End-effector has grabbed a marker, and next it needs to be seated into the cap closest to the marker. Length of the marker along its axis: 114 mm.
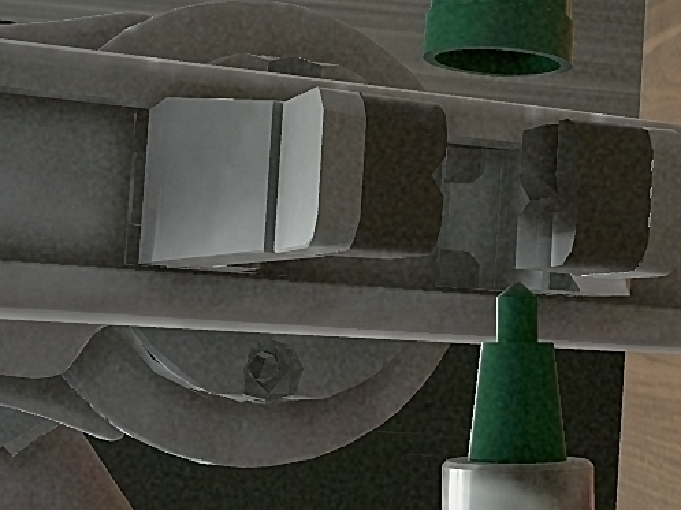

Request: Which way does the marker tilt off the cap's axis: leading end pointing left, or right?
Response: left
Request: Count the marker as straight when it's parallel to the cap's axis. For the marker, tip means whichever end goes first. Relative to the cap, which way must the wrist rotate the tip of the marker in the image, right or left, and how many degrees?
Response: Right, 3.6 degrees
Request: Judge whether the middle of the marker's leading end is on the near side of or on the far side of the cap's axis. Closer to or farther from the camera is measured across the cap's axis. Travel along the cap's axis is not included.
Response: near side
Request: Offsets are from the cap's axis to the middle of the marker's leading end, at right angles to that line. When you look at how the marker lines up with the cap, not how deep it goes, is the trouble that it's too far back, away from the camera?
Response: No
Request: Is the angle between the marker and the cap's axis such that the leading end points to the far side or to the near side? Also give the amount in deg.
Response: 0.3° to the near side
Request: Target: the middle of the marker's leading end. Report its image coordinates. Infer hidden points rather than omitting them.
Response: (517, 279)
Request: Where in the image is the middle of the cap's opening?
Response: (497, 62)
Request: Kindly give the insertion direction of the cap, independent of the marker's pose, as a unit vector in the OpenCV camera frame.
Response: [0.06, -1.00, 0.06]
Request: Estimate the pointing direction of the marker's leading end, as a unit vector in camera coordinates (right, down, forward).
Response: [0.00, -1.00, 0.06]
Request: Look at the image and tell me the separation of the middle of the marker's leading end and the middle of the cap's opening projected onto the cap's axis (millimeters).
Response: 26
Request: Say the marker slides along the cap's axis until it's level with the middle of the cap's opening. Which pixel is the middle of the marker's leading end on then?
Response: (531, 50)
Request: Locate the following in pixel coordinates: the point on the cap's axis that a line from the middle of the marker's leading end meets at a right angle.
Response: (483, 281)
